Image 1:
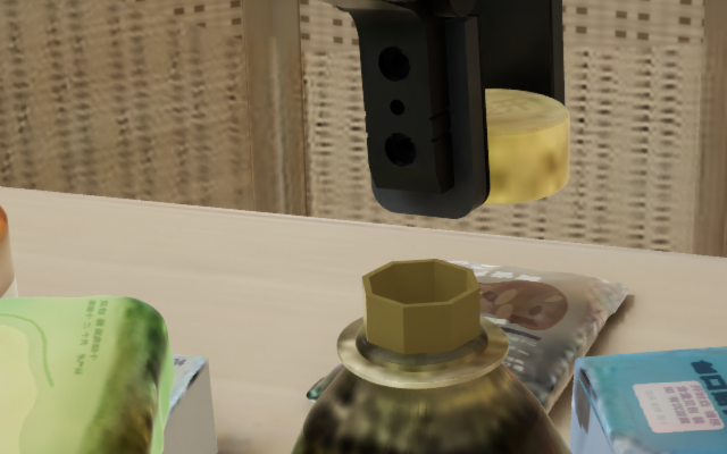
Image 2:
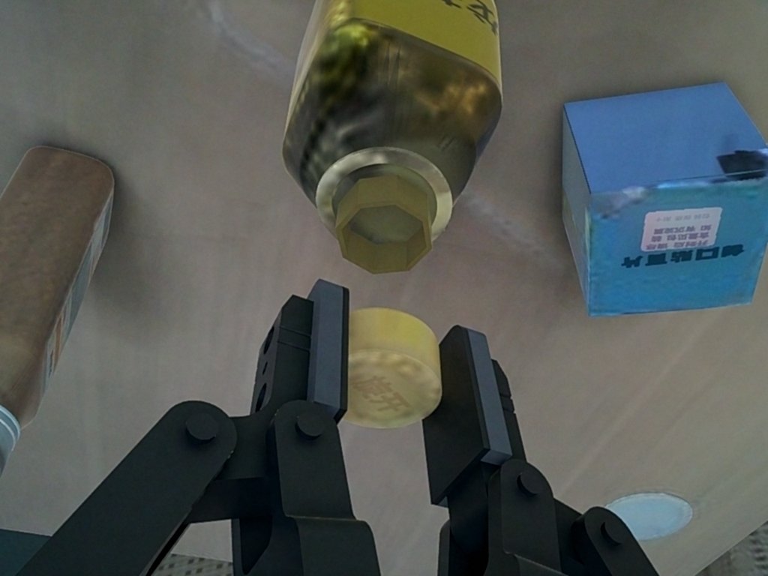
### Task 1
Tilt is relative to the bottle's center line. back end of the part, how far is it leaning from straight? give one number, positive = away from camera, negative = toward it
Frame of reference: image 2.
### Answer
+1.7°
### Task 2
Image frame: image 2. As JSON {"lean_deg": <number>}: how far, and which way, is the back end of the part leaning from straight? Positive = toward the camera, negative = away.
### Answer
{"lean_deg": -1.7}
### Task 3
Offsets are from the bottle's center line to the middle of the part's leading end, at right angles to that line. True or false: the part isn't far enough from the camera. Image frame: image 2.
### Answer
False
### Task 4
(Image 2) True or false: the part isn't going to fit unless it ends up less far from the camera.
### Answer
True
